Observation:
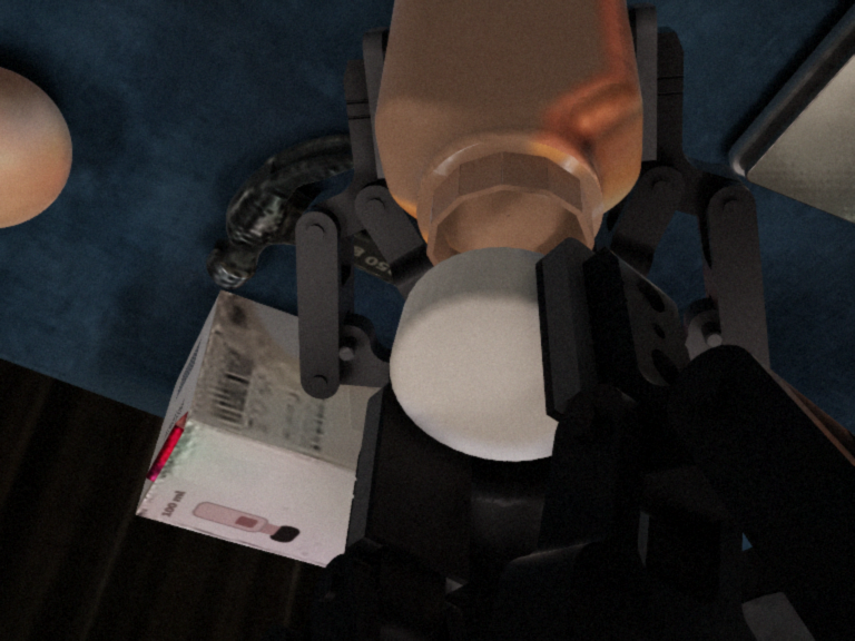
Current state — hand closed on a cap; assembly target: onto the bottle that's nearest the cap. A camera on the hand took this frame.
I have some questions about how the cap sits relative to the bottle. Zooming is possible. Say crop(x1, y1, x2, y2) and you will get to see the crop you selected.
crop(310, 120, 690, 500)
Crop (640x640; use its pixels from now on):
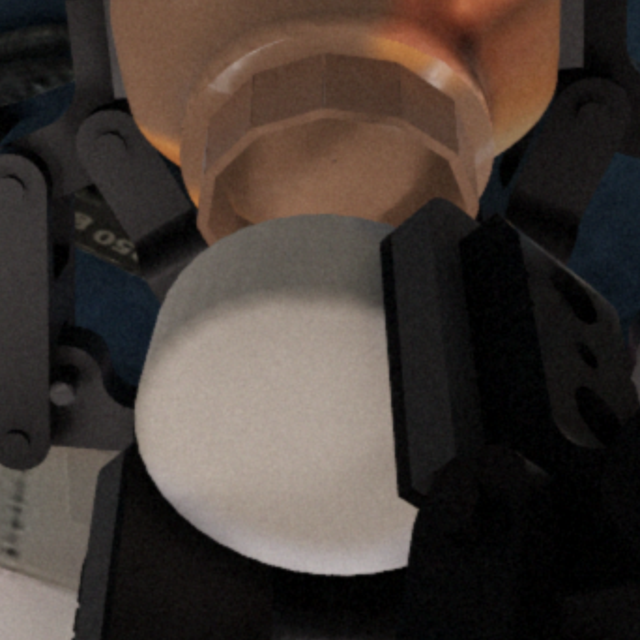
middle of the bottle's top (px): (335, 217)
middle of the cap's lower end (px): (330, 360)
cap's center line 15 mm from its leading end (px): (319, 448)
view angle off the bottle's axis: 44.1°
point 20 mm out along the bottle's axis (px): (335, 336)
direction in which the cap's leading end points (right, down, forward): [0.15, -0.61, 0.77]
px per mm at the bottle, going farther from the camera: 5.7

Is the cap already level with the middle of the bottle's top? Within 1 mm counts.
no
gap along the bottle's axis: 24 mm
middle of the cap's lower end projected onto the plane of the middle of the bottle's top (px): (331, 214)

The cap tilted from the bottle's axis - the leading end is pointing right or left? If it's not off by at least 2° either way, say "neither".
right

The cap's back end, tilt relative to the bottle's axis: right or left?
left

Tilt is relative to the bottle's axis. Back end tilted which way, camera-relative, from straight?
Toward the camera.

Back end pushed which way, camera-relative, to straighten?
Away from the camera.
